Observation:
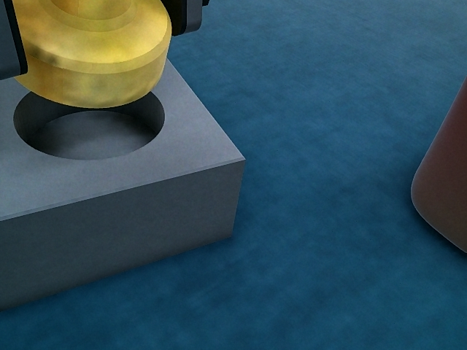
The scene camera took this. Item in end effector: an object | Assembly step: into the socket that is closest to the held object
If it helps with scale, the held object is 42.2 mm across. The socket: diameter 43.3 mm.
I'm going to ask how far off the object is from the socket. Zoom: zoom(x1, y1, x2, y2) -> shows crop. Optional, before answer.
zoom(0, 0, 270, 270)
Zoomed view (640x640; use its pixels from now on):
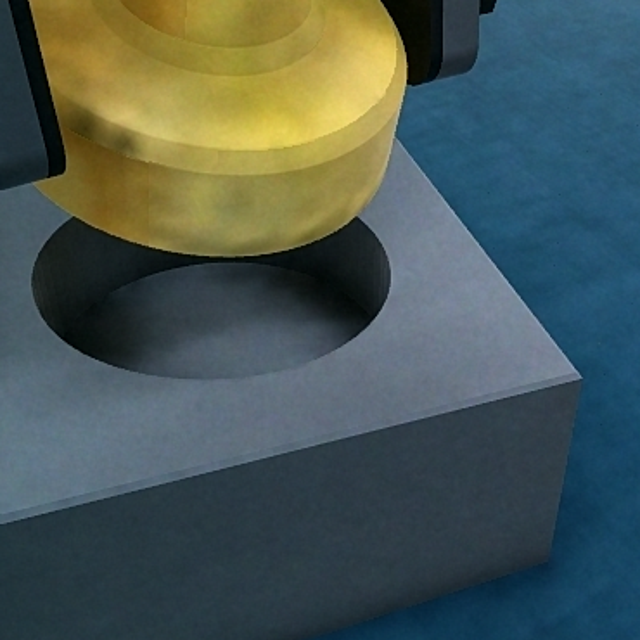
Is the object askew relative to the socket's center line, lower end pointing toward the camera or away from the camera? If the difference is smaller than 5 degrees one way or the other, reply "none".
Away
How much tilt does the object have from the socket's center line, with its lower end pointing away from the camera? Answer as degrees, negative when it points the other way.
15.8
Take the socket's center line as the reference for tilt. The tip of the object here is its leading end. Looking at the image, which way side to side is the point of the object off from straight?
Left
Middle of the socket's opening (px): (218,266)
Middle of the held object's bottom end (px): (204,120)
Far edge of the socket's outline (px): (209,176)
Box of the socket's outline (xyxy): [32, 176, 390, 379]
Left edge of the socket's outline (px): (30,276)
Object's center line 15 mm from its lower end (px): (212,12)
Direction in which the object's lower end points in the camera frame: [-0.30, 0.53, 0.79]
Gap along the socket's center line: 20.3 mm
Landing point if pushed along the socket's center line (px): (217,268)
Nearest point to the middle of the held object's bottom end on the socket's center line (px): (204,119)
